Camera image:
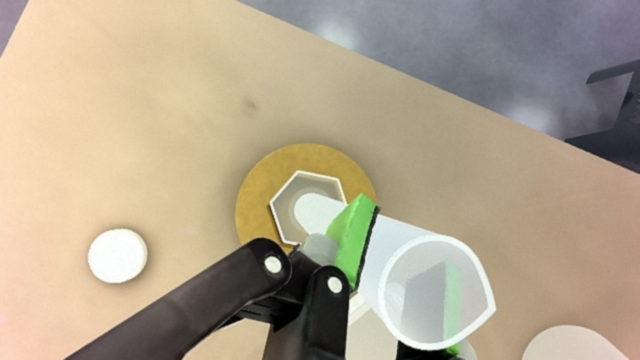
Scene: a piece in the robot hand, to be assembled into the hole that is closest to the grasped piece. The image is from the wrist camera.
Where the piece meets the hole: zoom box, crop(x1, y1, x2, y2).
crop(180, 70, 440, 330)
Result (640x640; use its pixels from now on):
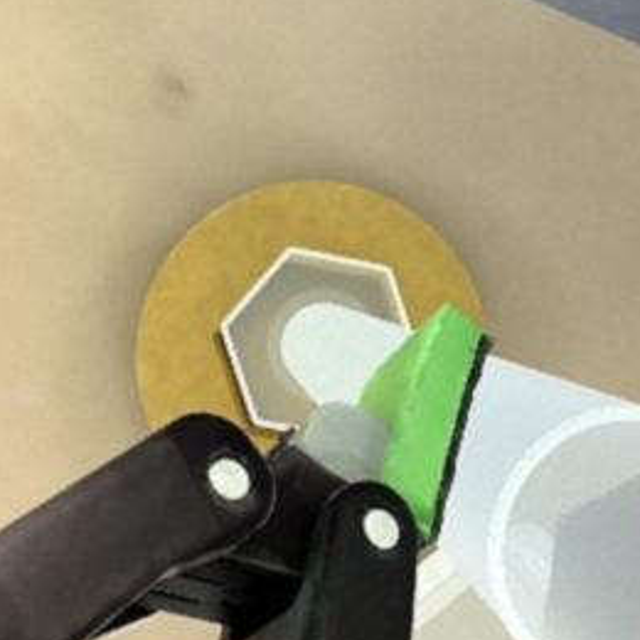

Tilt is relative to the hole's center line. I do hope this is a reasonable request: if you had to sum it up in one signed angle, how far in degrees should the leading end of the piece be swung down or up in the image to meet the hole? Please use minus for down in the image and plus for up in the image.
-3.9°

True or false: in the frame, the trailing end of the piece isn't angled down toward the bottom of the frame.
False

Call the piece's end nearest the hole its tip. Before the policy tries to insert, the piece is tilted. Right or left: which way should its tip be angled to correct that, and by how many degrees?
Right, 7.2 degrees

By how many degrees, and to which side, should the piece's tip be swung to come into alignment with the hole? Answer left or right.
7.2 degrees, right

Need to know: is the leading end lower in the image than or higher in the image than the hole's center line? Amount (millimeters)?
higher, 4.6 mm

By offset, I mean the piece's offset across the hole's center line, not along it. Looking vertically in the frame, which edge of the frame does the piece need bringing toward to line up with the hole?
The bottom edge

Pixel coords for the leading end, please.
[321, 344]

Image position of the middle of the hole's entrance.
[313, 355]

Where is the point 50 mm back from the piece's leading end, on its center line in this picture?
[343, 359]

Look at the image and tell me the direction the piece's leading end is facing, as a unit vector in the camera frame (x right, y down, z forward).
[-0.17, -0.02, 0.99]

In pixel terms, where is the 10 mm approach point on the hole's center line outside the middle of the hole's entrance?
[313, 356]

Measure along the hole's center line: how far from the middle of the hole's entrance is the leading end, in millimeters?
Hard to tell when looking along the axis: about 0 to 35 mm. A side view would help.

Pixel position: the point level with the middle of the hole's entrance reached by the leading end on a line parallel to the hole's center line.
[321, 343]
